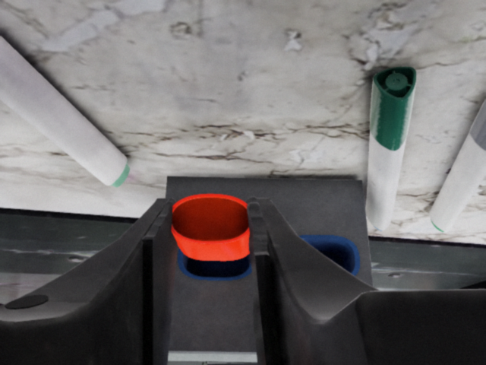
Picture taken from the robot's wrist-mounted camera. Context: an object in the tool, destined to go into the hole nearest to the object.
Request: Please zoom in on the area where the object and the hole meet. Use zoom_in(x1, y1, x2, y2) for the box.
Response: zoom_in(110, 150, 270, 310)
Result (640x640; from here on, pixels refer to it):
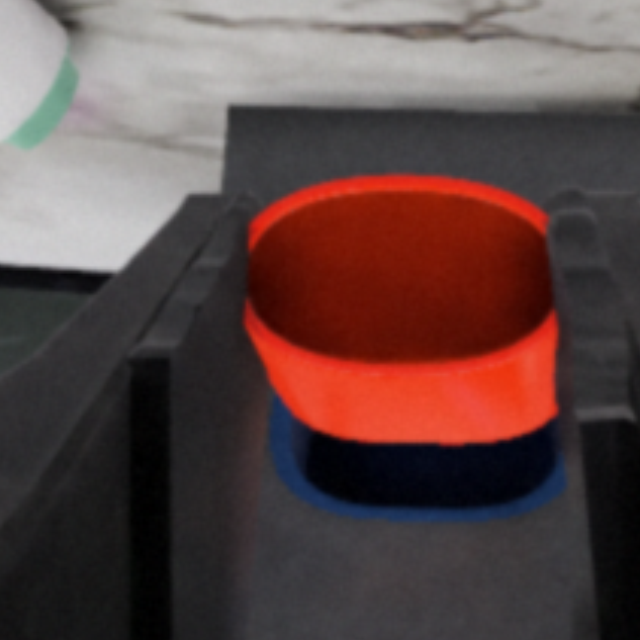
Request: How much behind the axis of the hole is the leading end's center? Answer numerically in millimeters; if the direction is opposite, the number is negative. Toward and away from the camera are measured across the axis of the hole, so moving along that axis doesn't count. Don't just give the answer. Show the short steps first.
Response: Leading end at (425, 350), hole at (426, 424)
Gap along the axis ≈ 24.6 mm
Pushed straight in, it lands at (431, 425)
Its miss has a component of 1.7 px toward the viewer
Scale that way ≈ 9.61 px/mm
Offset = 1.7 / 9.61 = 0.2 mm
Final answer: -0.2
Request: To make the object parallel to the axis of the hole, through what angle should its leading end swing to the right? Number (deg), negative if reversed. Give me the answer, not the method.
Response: -2
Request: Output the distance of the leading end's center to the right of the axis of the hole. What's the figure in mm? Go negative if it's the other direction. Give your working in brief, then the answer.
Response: Leading end at (425, 350), hole at (426, 424)
Gap along the axis ≈ 24.6 mm
Pushed straight in, it lands at (431, 425)
Its miss has a component of 4.8 px to the right
Scale that way ≈ 9.89 px/mm
Offset = 4.8 / 9.89 = 0.5 mm
Final answer: 0.5
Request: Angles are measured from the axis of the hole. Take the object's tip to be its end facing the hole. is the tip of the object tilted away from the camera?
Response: yes
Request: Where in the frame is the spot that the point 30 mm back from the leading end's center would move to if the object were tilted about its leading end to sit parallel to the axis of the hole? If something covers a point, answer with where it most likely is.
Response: (414, 226)
